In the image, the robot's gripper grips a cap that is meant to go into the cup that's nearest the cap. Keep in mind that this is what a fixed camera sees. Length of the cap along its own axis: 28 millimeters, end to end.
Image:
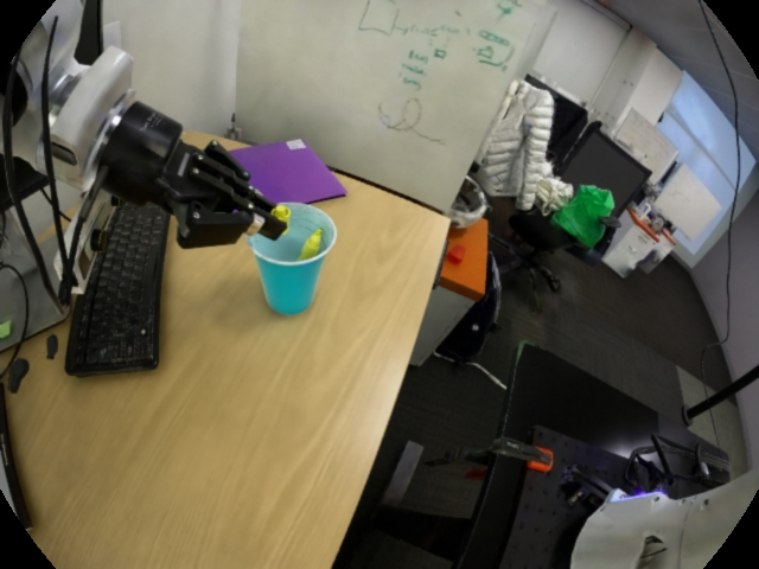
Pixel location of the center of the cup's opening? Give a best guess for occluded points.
(290, 229)
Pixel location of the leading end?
(281, 229)
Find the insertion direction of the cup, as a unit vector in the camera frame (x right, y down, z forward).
[-0.23, 0.61, 0.76]
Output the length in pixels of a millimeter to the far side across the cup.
0.6
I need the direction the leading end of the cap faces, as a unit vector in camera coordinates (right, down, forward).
[-0.18, 0.61, 0.77]
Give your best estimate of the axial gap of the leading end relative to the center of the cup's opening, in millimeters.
7.4 mm
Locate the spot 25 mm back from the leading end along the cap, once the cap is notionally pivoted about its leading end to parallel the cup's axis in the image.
(282, 210)
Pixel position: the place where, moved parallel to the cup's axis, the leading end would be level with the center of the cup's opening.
(281, 235)
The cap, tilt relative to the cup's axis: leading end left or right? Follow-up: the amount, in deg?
right, 3°
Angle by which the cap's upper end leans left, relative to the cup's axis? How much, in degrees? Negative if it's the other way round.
3
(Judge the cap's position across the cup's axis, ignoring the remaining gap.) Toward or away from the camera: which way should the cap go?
Away from the camera
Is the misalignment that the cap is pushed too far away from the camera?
No
